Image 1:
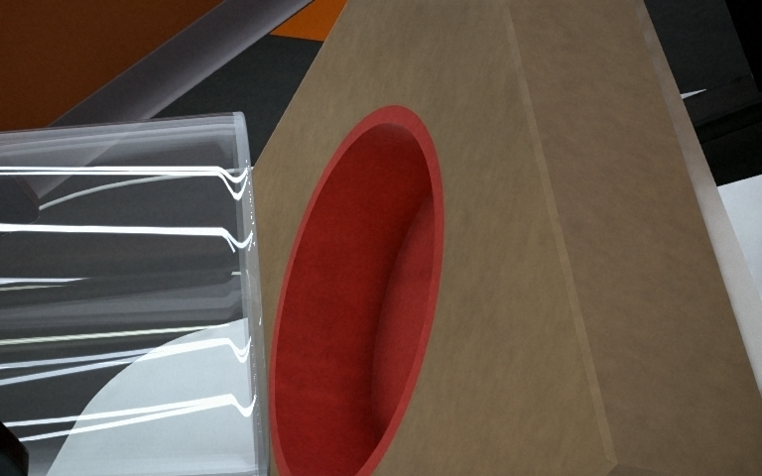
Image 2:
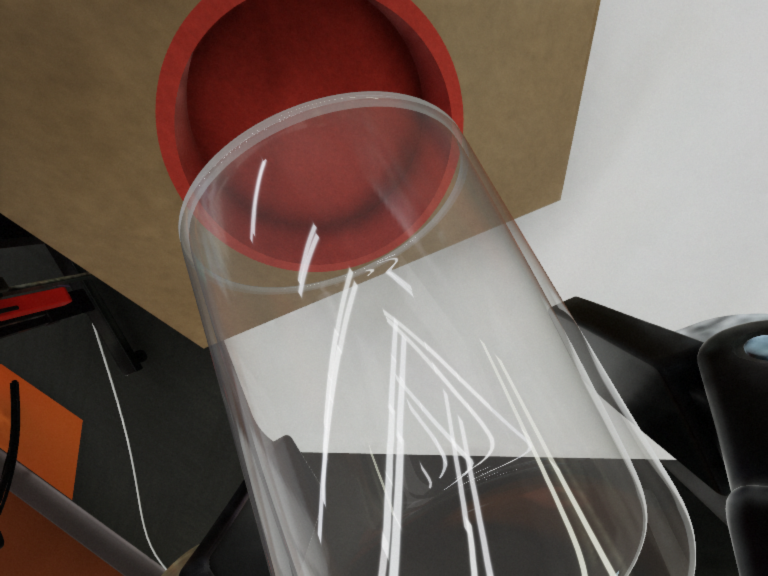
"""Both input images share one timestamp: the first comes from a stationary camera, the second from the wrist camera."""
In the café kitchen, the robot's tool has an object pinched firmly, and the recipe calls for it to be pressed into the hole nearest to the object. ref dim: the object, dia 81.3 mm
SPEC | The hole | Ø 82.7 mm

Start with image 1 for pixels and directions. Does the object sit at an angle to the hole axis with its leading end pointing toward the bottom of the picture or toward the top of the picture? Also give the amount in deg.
Up, 16.5°

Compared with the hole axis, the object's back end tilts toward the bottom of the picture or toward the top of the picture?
Down

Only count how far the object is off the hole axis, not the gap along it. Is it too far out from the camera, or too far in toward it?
Too far out from the camera, 8.4 mm.

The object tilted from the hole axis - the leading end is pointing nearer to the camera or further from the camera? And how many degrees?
Nearer, 16.5°

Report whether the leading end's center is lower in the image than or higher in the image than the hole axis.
Lower

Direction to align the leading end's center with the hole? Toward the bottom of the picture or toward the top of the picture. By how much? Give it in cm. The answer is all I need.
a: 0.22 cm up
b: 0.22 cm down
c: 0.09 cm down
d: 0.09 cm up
a
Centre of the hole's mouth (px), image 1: (346, 305)
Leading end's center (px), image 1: (256, 295)
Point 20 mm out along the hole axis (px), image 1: (262, 286)
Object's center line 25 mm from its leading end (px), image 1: (142, 304)
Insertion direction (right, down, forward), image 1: [0.90, 0.22, 0.38]
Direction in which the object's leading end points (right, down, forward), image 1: [0.99, -0.07, 0.11]
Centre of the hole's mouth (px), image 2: (330, 165)
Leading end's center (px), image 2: (338, 220)
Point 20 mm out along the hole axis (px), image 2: (342, 197)
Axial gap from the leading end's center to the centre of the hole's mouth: 1.81 cm
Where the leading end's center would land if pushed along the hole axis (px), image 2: (328, 190)
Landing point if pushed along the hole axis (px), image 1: (331, 312)

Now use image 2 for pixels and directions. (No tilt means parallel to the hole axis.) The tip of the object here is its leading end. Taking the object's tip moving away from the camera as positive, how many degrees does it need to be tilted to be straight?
23.0°

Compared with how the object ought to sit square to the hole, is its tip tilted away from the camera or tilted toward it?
Toward it
